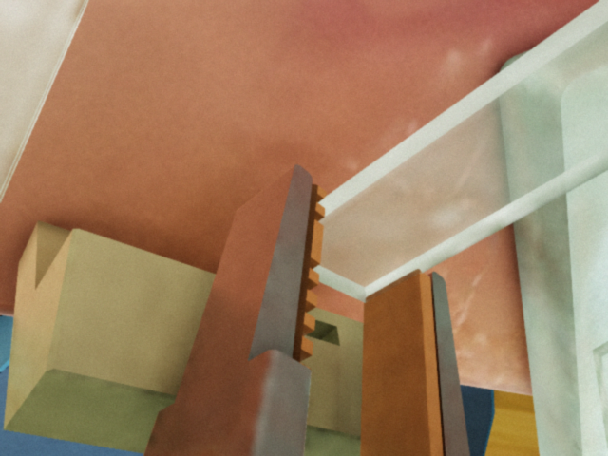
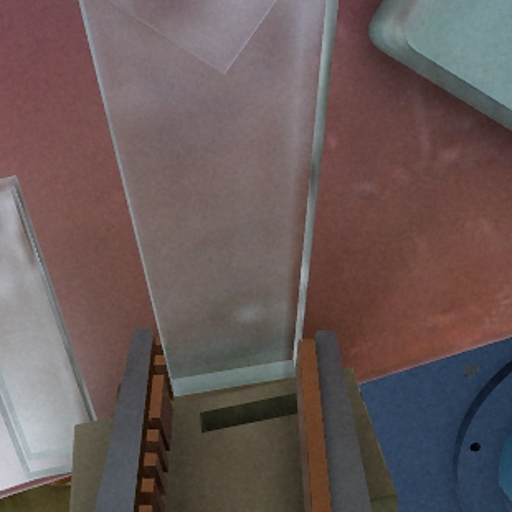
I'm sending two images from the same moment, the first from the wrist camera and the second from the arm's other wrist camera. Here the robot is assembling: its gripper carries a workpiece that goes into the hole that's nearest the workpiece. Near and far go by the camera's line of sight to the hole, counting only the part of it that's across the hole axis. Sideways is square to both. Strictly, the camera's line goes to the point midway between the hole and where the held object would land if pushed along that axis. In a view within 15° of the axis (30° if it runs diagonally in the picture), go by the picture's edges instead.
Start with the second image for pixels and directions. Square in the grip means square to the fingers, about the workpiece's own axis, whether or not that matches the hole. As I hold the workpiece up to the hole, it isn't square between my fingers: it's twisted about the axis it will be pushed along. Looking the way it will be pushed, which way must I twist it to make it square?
Clockwise

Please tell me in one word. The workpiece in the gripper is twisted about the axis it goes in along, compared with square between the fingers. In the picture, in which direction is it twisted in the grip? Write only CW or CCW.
CCW

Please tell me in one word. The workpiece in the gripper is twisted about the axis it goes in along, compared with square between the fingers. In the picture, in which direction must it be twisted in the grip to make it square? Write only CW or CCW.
CW

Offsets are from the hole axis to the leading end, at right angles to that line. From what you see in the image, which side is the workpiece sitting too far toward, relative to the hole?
The left

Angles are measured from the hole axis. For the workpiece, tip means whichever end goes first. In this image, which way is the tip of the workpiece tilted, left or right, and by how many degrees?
Left, 6.7 degrees

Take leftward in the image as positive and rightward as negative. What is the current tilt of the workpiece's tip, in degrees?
6.7°

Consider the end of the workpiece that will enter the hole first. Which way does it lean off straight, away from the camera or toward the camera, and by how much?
Away from the camera, 6.6°

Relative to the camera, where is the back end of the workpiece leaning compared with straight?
Toward the camera
